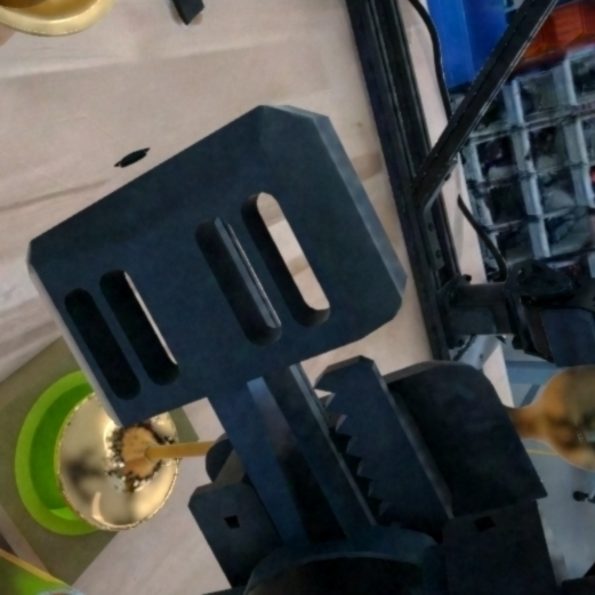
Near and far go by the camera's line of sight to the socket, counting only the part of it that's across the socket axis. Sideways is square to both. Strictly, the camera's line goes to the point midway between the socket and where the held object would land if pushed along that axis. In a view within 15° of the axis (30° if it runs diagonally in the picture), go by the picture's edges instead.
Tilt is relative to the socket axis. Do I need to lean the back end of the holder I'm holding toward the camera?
No.
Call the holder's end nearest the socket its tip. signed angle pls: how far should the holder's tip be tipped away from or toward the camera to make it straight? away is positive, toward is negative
-9°
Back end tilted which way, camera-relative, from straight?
Toward the camera.
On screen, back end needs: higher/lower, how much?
Lower, 8°
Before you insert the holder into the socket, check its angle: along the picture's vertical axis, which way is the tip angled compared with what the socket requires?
Down
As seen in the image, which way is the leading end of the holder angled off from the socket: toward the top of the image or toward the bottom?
bottom
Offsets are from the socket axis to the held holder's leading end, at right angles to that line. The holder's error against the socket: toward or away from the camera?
Away
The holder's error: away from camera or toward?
Away from the camera.
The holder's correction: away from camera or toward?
Toward the camera.
